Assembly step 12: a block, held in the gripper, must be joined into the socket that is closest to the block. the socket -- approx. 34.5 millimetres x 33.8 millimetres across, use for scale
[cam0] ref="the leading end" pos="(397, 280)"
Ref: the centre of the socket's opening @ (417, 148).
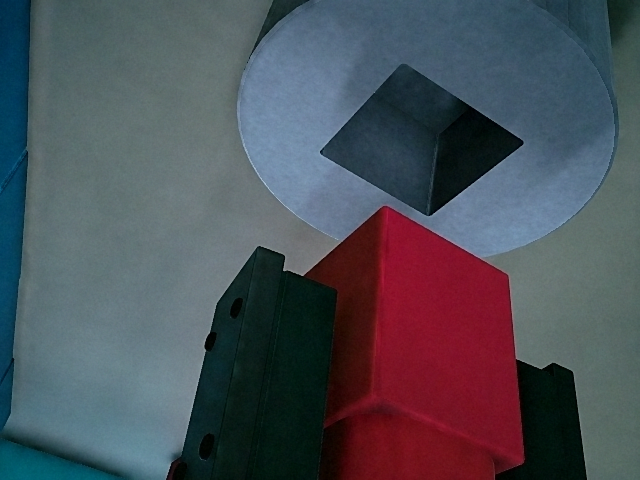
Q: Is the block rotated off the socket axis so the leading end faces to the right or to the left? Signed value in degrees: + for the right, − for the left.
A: -5
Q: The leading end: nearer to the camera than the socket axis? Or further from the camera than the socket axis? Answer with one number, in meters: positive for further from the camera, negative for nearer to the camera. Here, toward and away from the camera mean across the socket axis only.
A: +0.0025
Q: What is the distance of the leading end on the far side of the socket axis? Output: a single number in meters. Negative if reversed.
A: +0.0025
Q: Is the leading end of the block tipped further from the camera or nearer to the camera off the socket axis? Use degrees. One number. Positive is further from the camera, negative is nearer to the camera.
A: +3
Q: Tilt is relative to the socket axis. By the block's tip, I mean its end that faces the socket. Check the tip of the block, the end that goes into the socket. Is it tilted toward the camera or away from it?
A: Away from it
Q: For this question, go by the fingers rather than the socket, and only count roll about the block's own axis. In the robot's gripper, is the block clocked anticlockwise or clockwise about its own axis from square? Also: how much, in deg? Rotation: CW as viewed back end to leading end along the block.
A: 7 degrees clockwise
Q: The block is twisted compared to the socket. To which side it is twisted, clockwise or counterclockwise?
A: Clockwise
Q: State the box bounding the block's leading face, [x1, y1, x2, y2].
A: [291, 203, 510, 341]
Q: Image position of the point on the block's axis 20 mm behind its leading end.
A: (393, 365)
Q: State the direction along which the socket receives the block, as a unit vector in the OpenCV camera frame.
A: [0.19, -0.77, 0.61]
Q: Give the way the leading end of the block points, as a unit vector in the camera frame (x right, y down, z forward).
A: [0.11, -0.75, 0.66]
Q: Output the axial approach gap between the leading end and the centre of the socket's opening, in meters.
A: 0.0364
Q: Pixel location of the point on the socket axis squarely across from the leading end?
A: (397, 273)
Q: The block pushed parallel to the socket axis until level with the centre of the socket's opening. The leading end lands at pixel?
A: (416, 155)
